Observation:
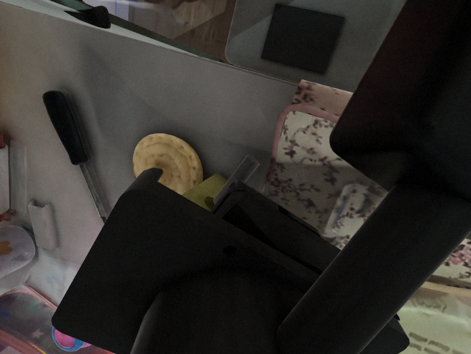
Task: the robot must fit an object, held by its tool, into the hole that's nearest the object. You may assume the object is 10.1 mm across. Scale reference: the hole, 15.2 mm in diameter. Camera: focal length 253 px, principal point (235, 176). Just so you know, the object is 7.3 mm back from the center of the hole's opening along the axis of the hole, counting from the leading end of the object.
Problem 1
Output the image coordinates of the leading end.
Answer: (217, 204)
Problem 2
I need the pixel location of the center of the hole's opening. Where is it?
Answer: (212, 203)
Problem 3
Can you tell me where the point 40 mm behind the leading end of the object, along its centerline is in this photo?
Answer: (249, 164)
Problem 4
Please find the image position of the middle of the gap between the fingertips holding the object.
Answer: (236, 187)
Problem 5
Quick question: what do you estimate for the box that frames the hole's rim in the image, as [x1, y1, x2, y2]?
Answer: [203, 196, 220, 211]
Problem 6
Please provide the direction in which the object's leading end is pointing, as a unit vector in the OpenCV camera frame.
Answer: [-0.57, 0.72, 0.40]
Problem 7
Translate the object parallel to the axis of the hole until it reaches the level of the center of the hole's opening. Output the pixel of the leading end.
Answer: (212, 211)
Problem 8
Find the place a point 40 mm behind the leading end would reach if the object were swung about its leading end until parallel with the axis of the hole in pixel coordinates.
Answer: (250, 165)
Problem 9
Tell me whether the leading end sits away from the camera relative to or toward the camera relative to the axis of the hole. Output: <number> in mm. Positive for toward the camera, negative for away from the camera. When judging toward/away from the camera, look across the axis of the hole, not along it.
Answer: 8.2
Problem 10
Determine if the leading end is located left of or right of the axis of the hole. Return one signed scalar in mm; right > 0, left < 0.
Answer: 3.9
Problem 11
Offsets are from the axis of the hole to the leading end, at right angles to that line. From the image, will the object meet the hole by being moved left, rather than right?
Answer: Yes
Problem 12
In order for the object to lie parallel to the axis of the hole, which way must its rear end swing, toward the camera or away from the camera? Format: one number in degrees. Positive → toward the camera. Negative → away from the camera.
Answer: 1
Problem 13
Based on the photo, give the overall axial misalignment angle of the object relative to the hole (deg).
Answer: 1 degree
